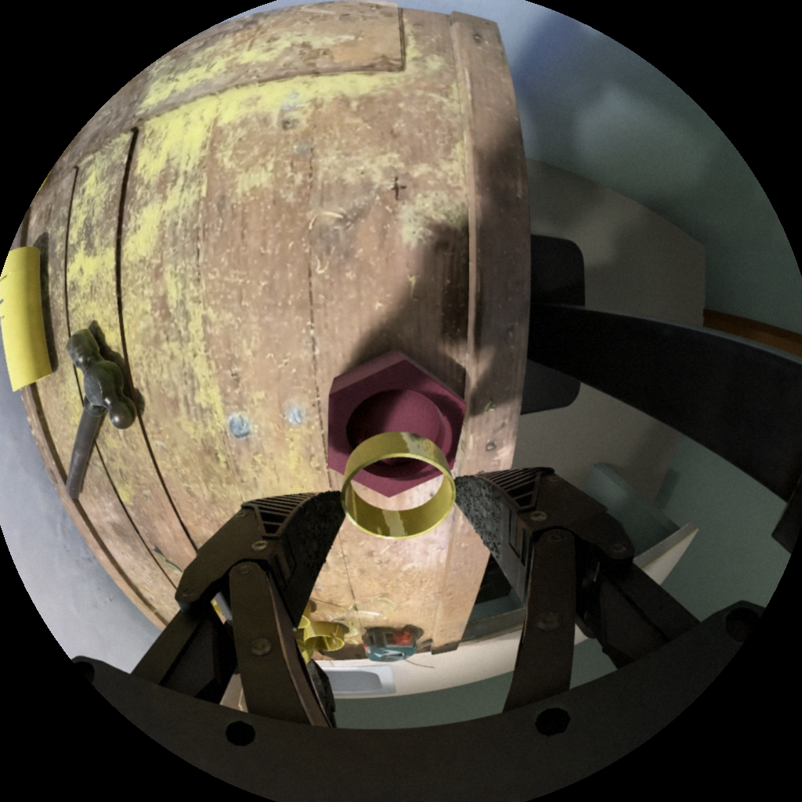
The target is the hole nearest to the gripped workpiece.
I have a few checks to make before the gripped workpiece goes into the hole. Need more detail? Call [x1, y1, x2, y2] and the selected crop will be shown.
[290, 350, 480, 540]
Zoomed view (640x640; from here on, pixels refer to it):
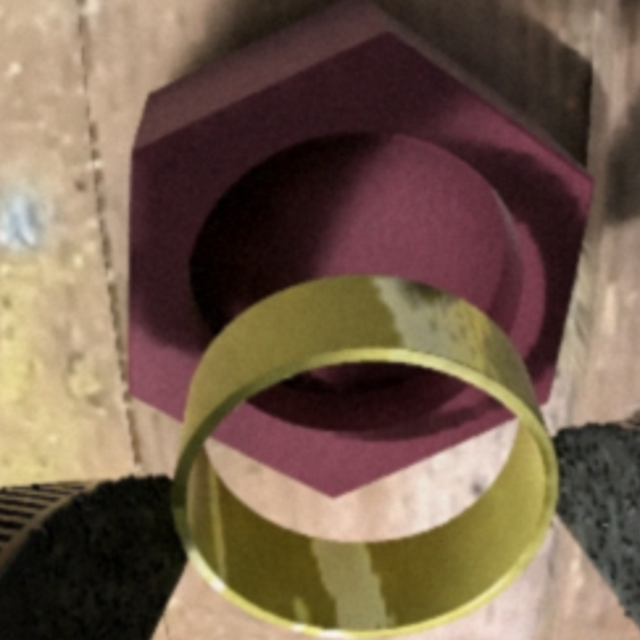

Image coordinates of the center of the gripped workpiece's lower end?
[361, 423]

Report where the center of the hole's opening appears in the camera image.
[358, 293]

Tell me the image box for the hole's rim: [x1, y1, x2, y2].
[186, 132, 523, 431]

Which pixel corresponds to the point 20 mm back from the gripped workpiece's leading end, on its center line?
[368, 510]

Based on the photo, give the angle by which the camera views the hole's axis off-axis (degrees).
28°

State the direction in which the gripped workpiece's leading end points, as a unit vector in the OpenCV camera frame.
[-0.06, -0.37, 0.93]

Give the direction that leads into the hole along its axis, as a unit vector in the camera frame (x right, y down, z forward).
[-0.14, -0.34, 0.93]

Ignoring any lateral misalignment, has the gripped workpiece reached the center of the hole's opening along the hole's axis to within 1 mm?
No

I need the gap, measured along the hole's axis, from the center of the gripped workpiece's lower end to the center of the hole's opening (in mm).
23.5 mm

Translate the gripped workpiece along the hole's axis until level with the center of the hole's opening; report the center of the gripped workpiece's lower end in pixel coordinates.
[343, 345]

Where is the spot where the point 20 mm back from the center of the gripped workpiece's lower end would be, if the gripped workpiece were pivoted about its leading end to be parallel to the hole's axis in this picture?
[380, 507]

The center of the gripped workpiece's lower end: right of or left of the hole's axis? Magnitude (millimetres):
Left, 4.6 mm

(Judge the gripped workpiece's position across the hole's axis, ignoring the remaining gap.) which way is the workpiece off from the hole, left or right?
left

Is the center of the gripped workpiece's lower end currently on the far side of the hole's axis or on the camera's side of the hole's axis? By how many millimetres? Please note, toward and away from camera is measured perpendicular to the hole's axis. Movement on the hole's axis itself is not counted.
Far side, 9.0 mm

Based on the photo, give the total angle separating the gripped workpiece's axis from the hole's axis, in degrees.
5°
